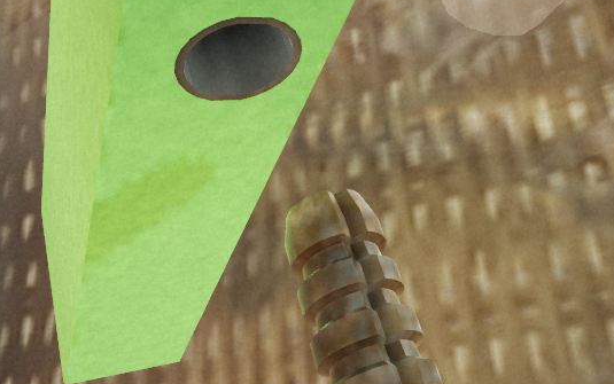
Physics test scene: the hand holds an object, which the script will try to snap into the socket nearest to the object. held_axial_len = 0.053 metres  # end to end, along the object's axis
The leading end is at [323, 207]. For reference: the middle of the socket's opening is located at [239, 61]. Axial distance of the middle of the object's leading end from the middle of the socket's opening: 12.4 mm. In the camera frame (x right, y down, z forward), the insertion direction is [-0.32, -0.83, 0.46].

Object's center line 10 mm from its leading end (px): [355, 305]
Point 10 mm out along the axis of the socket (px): [268, 153]
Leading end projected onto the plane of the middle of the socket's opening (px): [287, 101]
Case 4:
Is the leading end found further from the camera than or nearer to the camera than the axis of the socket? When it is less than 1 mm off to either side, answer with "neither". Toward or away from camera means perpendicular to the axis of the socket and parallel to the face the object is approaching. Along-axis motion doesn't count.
Further
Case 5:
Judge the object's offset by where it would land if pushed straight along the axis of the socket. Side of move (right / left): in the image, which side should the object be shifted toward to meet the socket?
Left
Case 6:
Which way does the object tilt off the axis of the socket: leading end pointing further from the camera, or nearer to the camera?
Further
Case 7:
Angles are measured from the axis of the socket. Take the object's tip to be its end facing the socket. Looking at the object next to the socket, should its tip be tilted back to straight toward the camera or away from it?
Its tip should be tilted back toward the camera.
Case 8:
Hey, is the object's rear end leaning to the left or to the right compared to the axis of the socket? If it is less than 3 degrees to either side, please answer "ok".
ok
